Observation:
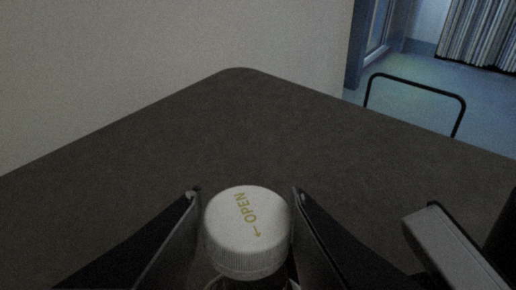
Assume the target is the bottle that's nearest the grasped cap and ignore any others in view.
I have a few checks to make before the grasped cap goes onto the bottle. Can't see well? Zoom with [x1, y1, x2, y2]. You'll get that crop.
[170, 140, 320, 290]
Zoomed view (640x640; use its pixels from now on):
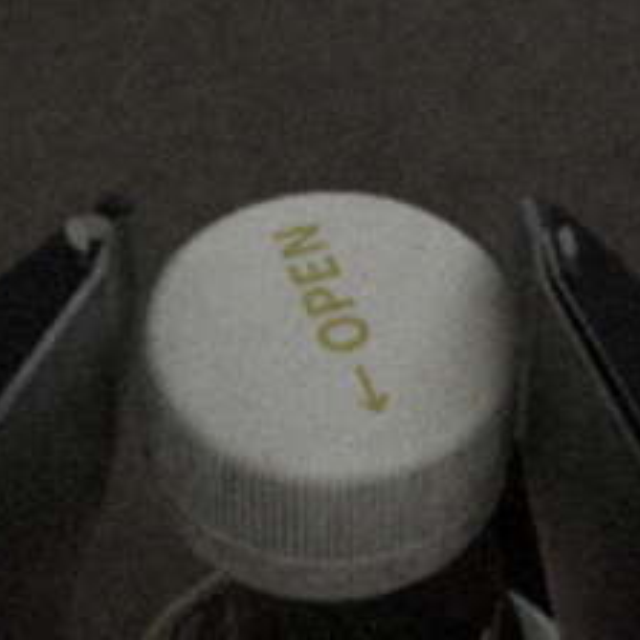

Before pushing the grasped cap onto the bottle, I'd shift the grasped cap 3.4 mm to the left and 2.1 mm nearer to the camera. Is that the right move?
No. That move goes the wrong way. Shift the grasped cap 3.4 mm to the right and 2.1 mm nearer to the camera. Then push it straight on.

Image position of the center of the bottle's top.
(365, 566)

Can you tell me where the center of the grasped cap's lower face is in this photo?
(329, 440)

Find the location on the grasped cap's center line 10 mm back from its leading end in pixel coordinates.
(329, 360)

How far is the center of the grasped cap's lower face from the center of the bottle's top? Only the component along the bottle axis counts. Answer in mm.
14.6 mm

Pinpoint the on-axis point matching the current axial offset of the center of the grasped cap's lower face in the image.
(369, 461)

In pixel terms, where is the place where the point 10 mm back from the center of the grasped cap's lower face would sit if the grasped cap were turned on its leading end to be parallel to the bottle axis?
(330, 360)

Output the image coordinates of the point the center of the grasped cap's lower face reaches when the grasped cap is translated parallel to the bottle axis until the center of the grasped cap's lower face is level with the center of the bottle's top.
(328, 545)

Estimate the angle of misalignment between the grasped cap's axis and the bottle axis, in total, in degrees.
0
